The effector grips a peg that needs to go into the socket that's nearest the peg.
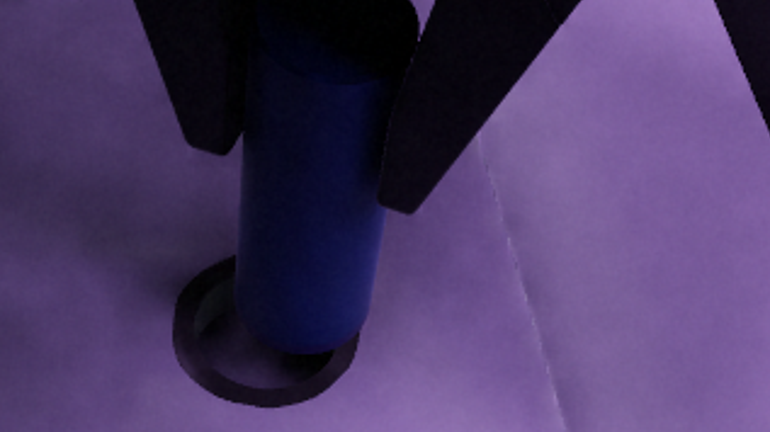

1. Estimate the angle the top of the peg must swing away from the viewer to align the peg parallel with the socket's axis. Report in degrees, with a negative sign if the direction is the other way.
0
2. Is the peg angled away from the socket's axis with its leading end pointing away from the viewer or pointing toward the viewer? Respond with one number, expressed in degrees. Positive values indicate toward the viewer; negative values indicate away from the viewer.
0
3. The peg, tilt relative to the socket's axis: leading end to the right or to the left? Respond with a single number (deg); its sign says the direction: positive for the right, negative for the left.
+1
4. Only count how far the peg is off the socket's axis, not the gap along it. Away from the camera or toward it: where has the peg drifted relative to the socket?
Away from it
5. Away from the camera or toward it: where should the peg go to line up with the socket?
Toward it
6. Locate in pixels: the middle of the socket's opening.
(267, 326)
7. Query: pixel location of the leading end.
(302, 299)
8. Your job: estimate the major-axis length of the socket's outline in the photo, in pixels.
147 px
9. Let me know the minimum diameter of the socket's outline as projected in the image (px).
121 px
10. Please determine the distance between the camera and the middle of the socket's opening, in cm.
19.6 cm
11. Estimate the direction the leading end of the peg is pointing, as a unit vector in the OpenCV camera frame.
[-0.22, 0.58, 0.79]
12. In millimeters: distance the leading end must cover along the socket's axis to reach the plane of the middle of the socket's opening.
2.4 mm
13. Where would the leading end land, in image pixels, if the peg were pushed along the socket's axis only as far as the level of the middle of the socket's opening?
(301, 310)
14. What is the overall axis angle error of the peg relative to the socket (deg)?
1°
